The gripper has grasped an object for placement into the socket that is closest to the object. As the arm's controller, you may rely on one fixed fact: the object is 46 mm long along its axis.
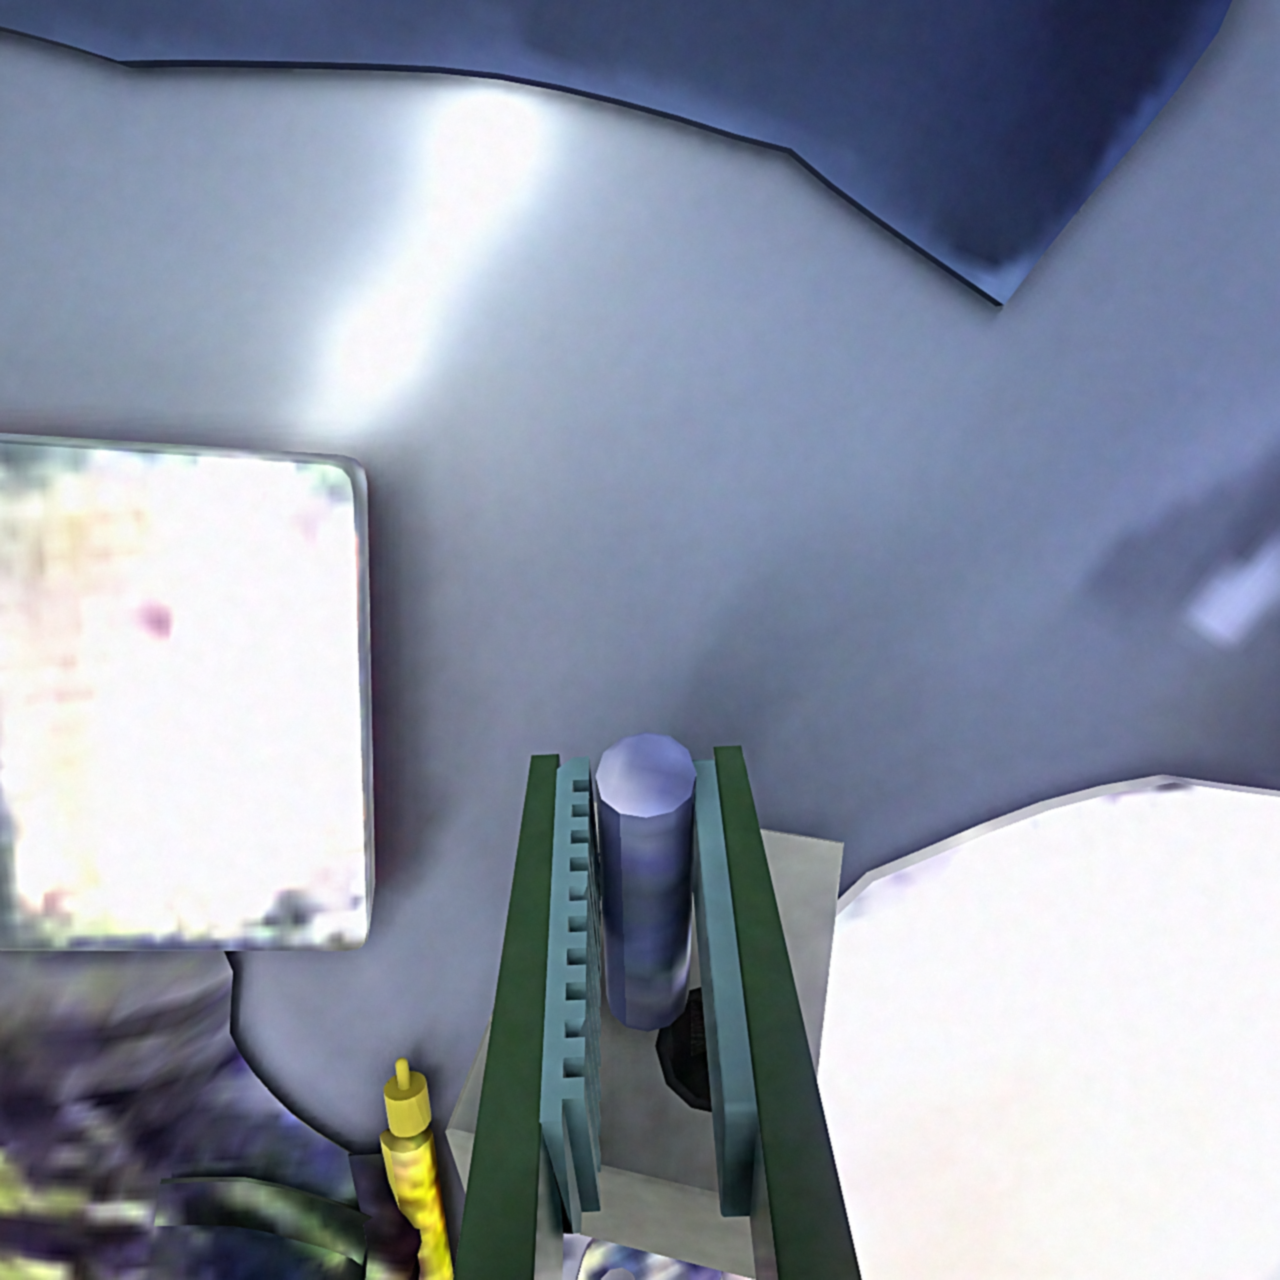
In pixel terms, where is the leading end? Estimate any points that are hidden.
(647, 996)
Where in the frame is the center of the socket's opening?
(720, 1045)
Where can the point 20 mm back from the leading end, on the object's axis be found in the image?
(646, 907)
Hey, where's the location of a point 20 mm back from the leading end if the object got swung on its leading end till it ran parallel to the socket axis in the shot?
(643, 914)
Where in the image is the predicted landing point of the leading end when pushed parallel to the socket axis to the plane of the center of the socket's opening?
(650, 1047)
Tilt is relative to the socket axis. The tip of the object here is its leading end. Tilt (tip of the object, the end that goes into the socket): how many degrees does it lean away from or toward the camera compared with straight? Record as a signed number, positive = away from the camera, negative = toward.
-4°
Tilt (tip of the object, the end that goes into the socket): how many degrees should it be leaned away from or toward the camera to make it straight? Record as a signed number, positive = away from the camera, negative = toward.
4°
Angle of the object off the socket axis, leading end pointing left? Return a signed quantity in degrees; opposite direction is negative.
1
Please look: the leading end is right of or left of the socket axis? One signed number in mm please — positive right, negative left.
-11
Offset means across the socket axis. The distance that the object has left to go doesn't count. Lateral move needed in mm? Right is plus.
11 mm
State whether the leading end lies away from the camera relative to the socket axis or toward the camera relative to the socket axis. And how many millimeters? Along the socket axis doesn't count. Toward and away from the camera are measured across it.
0 mm
